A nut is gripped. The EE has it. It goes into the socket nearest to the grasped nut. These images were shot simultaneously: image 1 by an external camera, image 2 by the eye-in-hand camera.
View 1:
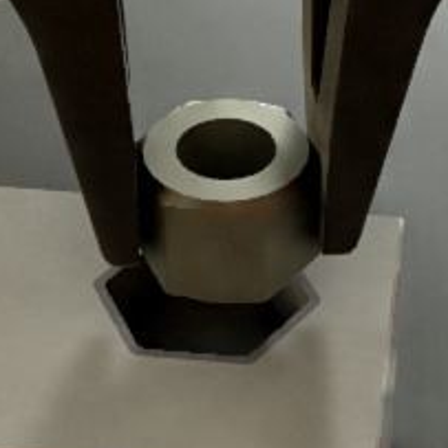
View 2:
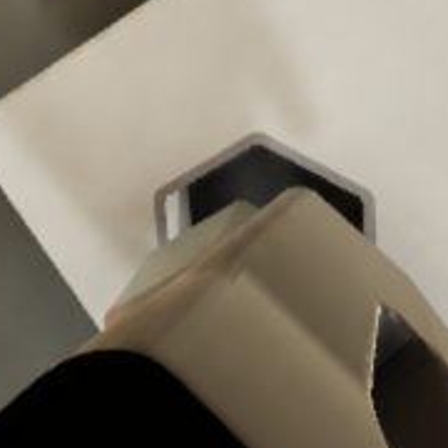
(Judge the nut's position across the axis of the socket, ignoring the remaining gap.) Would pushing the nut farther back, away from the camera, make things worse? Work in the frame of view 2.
Yes
